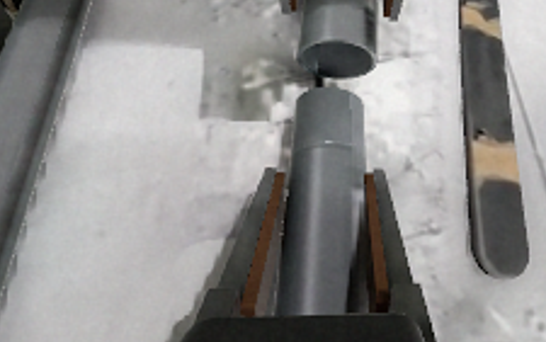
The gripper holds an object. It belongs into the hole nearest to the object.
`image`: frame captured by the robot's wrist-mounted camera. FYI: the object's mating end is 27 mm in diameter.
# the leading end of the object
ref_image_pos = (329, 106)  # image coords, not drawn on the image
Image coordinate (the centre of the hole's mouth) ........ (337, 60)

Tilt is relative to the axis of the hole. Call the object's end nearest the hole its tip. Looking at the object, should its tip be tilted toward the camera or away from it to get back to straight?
toward
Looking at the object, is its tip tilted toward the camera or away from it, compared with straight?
away
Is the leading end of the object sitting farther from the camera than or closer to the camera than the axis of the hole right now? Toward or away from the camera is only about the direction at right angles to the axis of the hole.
farther
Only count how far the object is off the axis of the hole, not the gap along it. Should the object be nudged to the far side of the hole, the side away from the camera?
No
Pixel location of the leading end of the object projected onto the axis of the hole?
(334, 101)
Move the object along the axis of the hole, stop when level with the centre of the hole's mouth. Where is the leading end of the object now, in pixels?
(332, 65)
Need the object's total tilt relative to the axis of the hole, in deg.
9 degrees
